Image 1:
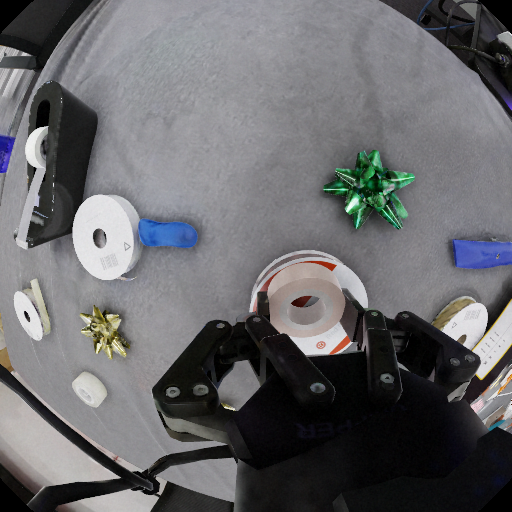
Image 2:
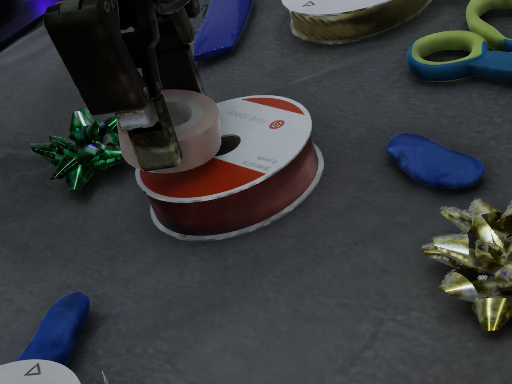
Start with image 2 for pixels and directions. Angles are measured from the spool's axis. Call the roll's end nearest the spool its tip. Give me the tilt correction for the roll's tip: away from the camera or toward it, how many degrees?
Toward the camera, 6°
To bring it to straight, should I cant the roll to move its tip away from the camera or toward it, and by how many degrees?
Tip toward the camera, 6°
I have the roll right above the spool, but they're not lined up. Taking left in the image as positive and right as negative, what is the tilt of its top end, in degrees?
-13°
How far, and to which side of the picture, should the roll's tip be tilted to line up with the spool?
13° to the right
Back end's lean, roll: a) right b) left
a
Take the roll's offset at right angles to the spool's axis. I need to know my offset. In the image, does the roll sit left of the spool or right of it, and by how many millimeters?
Left of it, 25.4 mm
